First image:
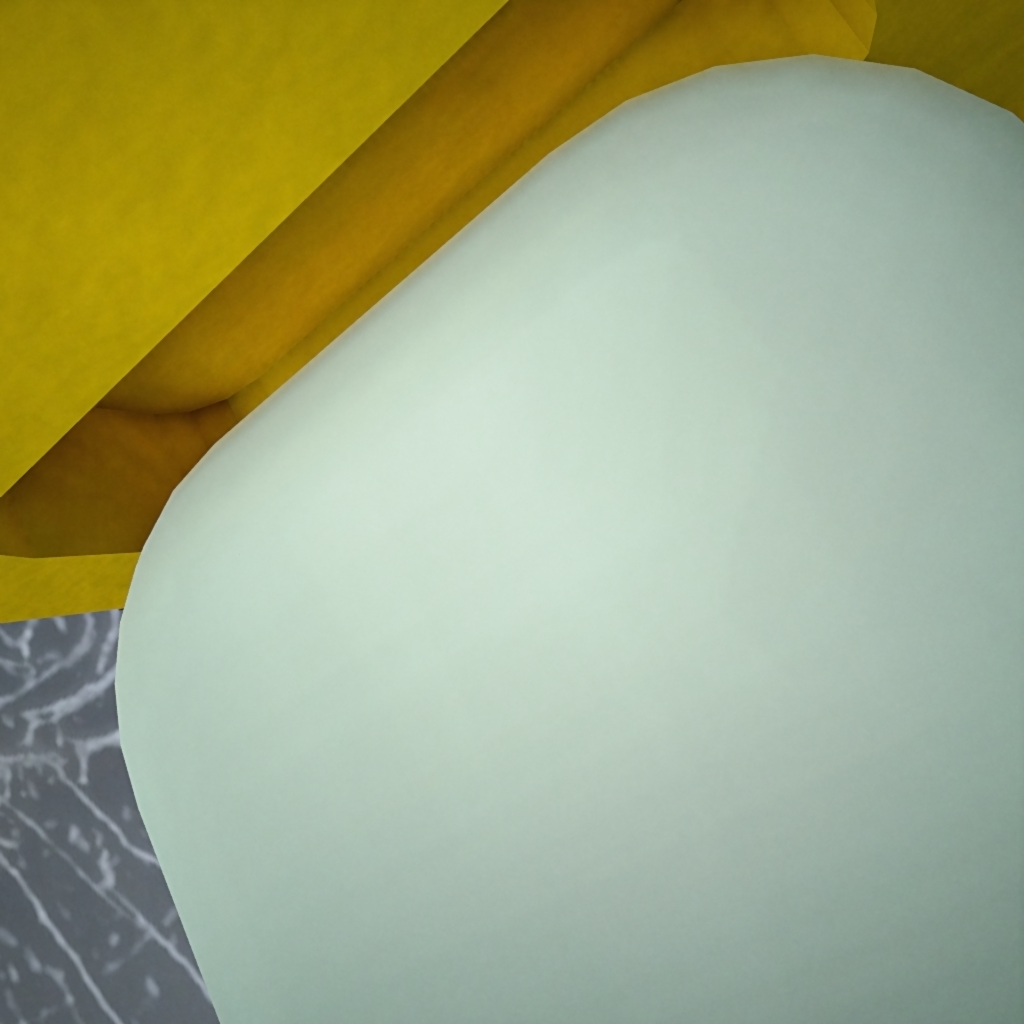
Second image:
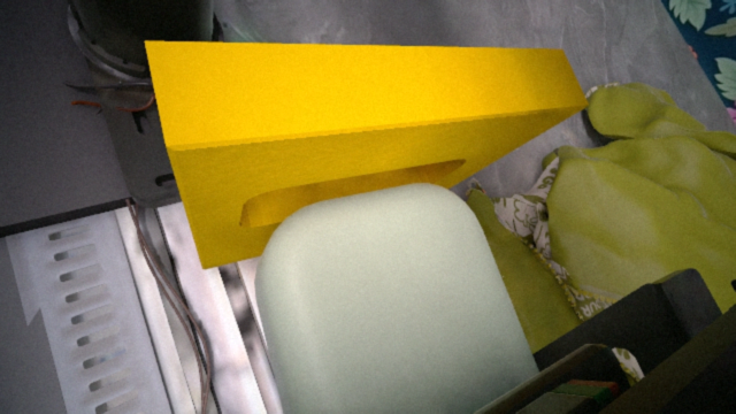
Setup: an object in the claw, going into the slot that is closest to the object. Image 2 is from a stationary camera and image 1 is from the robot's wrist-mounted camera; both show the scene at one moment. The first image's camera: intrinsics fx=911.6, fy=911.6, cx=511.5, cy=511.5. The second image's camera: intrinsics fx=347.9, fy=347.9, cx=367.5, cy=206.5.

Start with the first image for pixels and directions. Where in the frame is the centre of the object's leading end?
[463, 336]
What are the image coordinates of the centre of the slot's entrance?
[423, 307]
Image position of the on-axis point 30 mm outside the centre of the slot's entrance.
[592, 610]
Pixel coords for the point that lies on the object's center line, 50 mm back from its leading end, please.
[750, 857]
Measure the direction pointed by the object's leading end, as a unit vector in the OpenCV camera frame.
[-0.46, -0.85, 0.25]
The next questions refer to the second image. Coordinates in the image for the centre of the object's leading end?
[355, 202]
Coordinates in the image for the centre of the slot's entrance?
[357, 193]
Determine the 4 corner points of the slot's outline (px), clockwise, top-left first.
[245, 194], [476, 156], [420, 192], [237, 231]
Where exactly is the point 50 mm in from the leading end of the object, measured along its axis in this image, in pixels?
[396, 333]
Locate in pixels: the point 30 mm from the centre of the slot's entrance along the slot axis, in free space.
[381, 271]
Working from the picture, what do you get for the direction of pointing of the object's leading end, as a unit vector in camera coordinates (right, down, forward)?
[-0.30, -0.93, 0.21]
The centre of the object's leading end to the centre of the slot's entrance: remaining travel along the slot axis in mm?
2.3 mm
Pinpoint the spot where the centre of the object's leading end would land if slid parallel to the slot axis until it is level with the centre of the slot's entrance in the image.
[353, 197]
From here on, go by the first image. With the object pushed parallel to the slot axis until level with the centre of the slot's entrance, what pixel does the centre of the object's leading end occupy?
[451, 316]
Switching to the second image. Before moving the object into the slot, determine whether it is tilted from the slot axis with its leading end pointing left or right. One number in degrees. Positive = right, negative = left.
-1
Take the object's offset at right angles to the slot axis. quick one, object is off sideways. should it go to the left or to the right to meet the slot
to the right
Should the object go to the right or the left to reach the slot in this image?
The right
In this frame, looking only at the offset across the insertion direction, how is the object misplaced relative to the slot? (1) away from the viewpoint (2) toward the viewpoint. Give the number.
1
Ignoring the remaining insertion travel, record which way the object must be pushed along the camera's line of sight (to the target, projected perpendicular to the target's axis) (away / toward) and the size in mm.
Toward, 4.3 mm
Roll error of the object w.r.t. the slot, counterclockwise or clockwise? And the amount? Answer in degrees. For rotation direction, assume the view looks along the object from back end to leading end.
0°
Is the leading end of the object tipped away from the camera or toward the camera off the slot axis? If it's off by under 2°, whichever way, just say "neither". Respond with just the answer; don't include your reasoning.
neither
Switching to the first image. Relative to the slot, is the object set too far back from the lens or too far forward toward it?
Too far back from the lens, 4.3 mm.
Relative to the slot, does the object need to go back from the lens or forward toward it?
Forward toward the lens, 4.3 mm.
